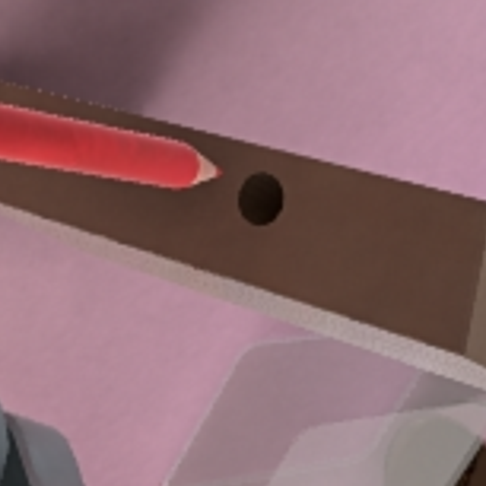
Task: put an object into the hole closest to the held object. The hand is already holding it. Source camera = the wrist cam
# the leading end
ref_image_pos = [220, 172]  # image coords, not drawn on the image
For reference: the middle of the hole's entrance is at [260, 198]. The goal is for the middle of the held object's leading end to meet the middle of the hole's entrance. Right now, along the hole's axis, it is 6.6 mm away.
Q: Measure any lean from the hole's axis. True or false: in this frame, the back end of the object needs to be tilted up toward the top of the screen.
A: True

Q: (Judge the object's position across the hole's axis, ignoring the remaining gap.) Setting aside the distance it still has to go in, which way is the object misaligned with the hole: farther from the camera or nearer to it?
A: Farther

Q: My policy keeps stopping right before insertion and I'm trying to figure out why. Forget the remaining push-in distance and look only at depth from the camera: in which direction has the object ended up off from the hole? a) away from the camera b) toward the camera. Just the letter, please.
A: a

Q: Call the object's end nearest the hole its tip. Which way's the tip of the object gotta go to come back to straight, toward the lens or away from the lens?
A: Toward

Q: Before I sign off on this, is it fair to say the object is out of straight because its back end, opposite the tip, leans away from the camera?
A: No

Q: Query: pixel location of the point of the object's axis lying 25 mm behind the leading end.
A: [143, 158]

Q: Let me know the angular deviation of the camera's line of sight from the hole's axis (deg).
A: 32

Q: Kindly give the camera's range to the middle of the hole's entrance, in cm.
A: 28.0 cm

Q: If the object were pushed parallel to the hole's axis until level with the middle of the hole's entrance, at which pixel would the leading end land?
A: [238, 183]

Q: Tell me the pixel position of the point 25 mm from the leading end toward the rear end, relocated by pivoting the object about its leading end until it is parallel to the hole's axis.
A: [143, 129]

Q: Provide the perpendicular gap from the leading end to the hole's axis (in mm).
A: 5.3
